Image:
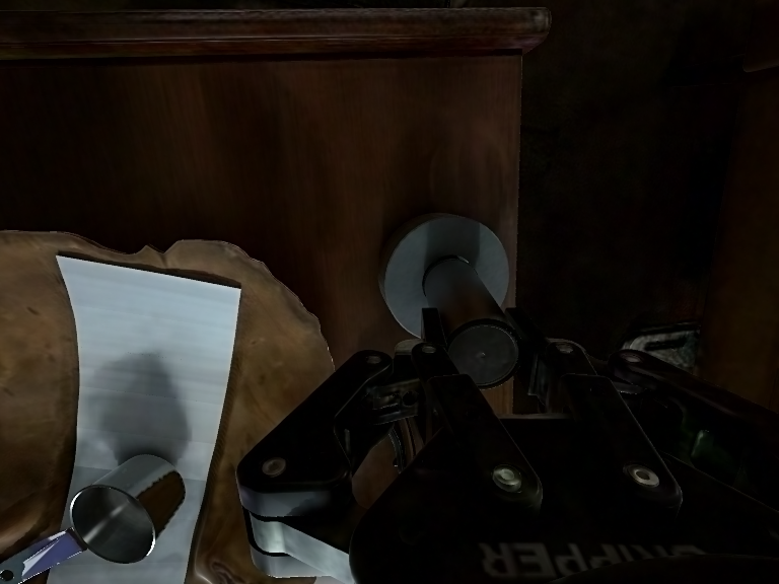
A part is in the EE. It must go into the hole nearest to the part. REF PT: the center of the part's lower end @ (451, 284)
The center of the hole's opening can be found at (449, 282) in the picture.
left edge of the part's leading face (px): (423, 284)
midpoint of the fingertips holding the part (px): (469, 326)
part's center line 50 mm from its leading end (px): (467, 322)
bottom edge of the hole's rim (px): (447, 308)
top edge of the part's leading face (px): (452, 258)
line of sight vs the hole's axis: 24.0 degrees
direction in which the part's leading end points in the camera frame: [0.00, -0.37, 0.93]
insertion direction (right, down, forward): [-0.17, -0.27, 0.95]
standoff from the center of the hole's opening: 5.8 mm
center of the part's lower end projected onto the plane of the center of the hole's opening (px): (447, 282)
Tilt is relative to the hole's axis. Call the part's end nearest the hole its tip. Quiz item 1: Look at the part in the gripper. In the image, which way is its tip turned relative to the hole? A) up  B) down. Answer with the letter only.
A
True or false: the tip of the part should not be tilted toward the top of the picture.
True
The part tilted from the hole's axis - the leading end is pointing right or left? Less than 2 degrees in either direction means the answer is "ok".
right
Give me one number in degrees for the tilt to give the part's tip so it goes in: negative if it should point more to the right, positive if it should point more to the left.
+10.0°
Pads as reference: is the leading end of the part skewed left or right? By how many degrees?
left, 0.7 degrees
